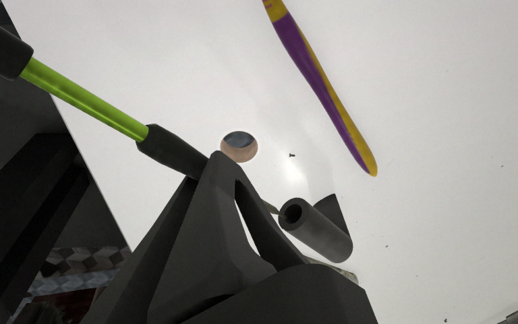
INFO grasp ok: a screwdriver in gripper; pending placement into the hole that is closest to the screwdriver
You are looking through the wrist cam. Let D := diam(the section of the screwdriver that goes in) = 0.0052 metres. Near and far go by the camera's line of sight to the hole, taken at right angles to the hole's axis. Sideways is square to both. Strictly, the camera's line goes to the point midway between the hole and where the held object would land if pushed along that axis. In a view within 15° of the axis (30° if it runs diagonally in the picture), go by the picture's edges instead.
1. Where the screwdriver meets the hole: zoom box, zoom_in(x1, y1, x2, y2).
zoom_in(240, 160, 340, 260)
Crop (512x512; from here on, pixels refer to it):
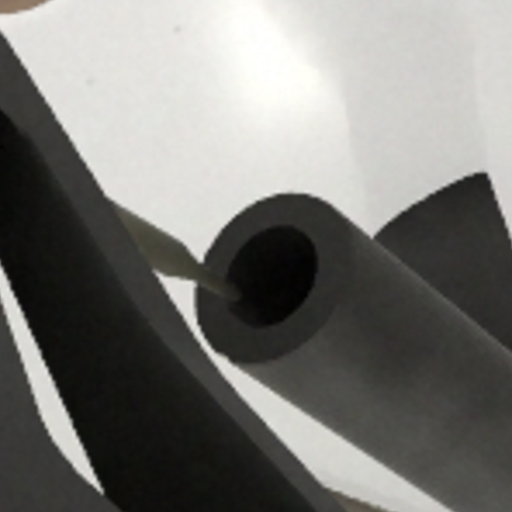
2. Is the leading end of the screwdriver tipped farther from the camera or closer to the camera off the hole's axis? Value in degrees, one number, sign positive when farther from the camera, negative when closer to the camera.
5
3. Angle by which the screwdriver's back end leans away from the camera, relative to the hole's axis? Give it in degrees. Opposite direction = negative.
-5
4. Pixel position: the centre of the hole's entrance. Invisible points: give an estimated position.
[270, 275]
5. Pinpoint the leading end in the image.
[240, 298]
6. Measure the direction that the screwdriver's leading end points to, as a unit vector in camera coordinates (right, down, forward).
[0.59, 0.42, 0.69]
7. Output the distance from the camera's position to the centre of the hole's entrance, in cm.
17.4 cm
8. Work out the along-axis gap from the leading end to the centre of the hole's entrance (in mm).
1.8
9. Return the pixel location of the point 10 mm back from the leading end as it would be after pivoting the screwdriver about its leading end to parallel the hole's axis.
[181, 255]
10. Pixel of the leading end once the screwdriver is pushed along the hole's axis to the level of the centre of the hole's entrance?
[250, 305]
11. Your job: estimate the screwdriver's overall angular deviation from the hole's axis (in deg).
6
